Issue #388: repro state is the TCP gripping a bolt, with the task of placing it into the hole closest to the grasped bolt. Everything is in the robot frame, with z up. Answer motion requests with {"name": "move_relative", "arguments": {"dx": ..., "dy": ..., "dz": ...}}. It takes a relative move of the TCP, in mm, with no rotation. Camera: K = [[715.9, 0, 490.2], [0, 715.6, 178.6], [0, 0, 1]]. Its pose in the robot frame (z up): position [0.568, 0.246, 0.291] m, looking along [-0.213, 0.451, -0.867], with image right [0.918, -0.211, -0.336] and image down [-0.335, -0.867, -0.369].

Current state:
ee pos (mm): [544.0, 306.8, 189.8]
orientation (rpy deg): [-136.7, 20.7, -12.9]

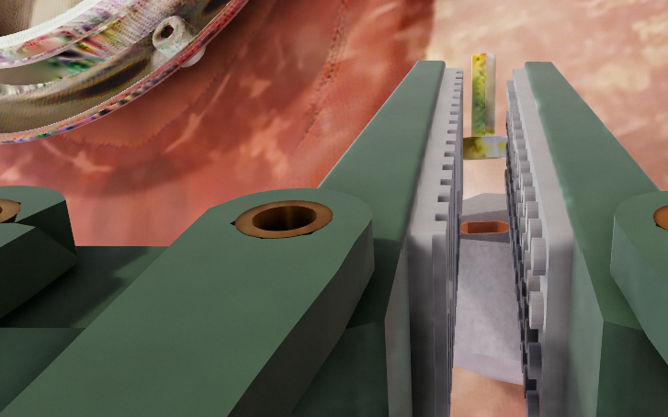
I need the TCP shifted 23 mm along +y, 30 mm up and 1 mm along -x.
{"name": "move_relative", "arguments": {"dx": -1.0, "dy": 23.0, "dz": 30.0}}
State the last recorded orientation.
[-136.7, 20.7, -12.9]
